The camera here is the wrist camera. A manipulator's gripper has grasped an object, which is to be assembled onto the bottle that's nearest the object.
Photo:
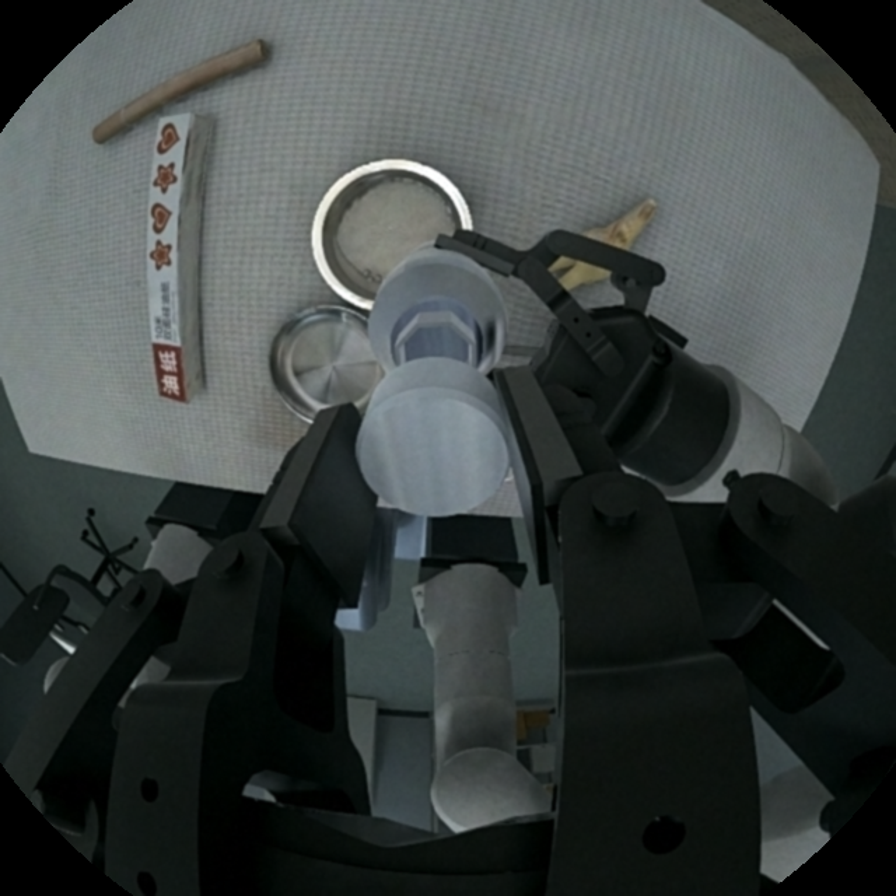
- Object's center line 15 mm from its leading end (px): [433, 458]
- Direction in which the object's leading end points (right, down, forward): [0.00, -0.56, 0.83]
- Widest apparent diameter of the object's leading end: 134 px
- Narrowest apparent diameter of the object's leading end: 116 px
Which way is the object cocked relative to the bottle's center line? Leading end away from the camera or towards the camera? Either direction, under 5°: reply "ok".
ok
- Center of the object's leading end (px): [435, 420]
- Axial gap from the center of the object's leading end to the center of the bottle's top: 31 mm
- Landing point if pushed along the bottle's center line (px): [436, 367]
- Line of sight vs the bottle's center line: 21.7°
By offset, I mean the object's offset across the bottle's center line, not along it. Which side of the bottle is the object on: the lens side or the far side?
the far side
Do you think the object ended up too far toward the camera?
No
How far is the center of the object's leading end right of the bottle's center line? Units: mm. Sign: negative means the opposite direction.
0
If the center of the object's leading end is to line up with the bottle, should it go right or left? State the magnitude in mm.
0 mm
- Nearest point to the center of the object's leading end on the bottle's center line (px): [434, 411]
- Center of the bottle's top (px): [436, 360]
